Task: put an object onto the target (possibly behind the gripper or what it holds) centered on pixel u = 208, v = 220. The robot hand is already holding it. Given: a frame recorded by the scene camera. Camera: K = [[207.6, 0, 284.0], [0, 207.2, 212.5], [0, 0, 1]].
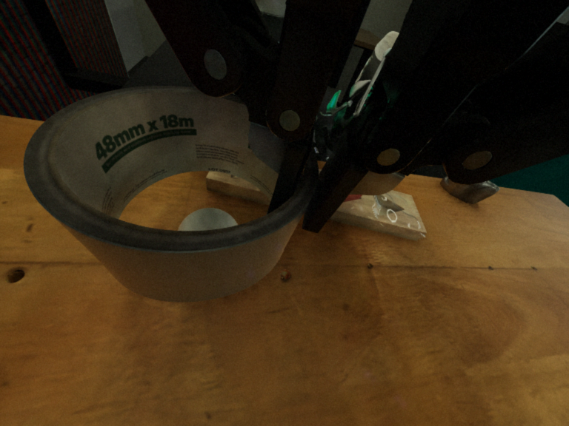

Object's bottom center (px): (206, 217)
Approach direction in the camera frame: [-0.24, 0.61, 0.75]
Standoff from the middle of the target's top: 9.5 mm
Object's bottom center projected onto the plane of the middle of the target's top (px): (206, 227)
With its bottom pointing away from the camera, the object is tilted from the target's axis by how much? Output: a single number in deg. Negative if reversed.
0
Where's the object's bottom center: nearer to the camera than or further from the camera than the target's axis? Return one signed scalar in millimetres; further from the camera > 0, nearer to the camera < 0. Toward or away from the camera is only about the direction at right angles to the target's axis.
-4.5
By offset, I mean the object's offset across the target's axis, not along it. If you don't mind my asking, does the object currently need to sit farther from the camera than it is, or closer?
farther
